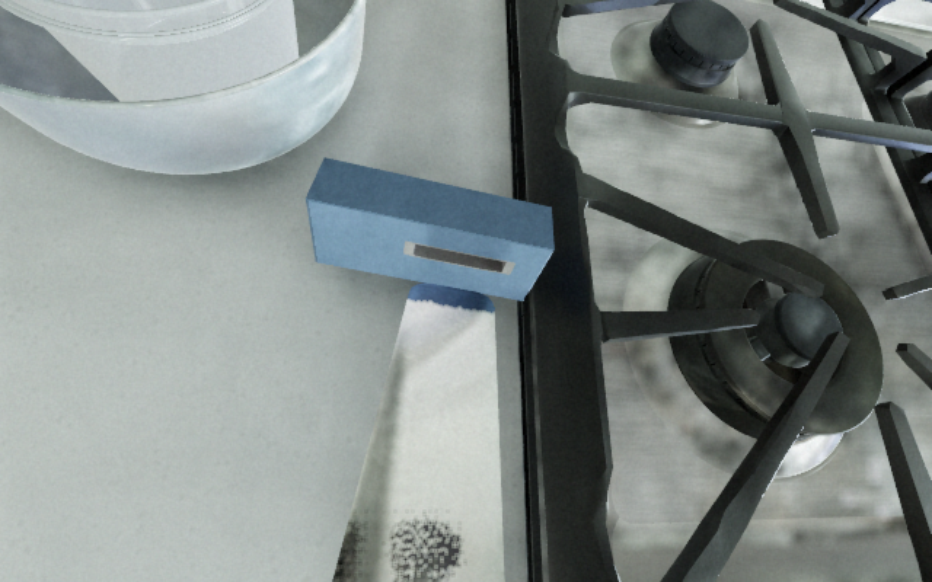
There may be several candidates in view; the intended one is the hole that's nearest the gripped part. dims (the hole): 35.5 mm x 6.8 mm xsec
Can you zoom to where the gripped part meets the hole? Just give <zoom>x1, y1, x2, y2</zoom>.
<zoom>270, 122, 730, 582</zoom>
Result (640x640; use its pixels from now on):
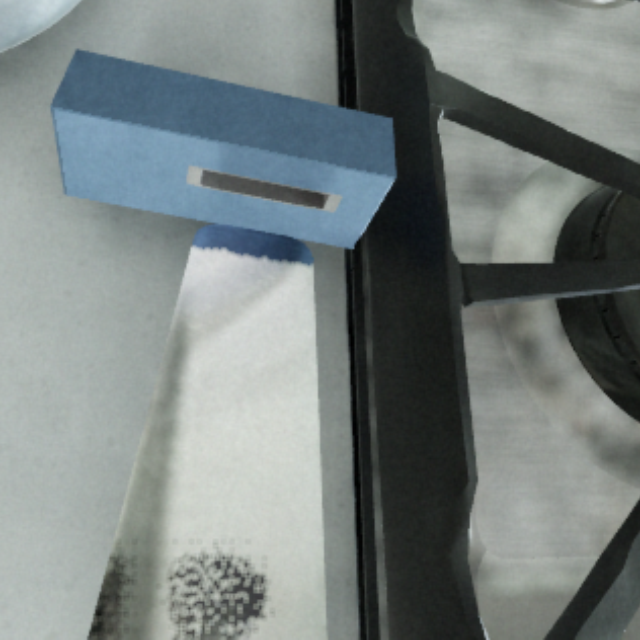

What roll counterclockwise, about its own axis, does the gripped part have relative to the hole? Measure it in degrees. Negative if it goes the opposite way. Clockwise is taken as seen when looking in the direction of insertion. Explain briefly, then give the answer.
Across its leading end, its midline runs from (209, 223) to (301, 240)
Matched to the hole, that would run from (209, 222) to (300, 241)
So it's rolled about 1° counterclockwise
=> +1

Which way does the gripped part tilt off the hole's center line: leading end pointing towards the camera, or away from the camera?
Away

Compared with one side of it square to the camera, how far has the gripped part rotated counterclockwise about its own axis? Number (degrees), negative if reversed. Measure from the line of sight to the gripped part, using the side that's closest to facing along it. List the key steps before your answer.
Across its leading end, its midline runs from (209, 223) to (301, 240)
Square to the camera, that would run from (209, 226) to (302, 237)
So it's rolled about 5° clockwise
=> -5

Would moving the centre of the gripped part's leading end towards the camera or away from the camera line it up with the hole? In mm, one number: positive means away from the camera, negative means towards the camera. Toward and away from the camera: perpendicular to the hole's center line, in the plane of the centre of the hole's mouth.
+0.2

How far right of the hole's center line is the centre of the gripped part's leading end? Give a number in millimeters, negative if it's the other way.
-0.9

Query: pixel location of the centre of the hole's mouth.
(264, 190)

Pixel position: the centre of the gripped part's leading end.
(255, 231)

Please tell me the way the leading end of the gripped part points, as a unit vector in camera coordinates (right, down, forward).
[0.04, -0.62, 0.78]

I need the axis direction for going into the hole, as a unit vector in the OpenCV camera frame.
[0.08, -0.81, 0.58]

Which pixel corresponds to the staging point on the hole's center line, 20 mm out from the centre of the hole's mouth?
(257, 250)

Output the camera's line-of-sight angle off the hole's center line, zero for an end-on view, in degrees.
50

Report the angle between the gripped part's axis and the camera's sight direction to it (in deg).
38

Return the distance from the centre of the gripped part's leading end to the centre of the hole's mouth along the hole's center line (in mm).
14.5

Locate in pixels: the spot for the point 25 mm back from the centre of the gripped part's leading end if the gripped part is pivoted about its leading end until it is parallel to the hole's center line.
(245, 318)

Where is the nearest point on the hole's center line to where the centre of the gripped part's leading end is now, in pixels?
(259, 232)

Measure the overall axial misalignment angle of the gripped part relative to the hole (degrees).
16
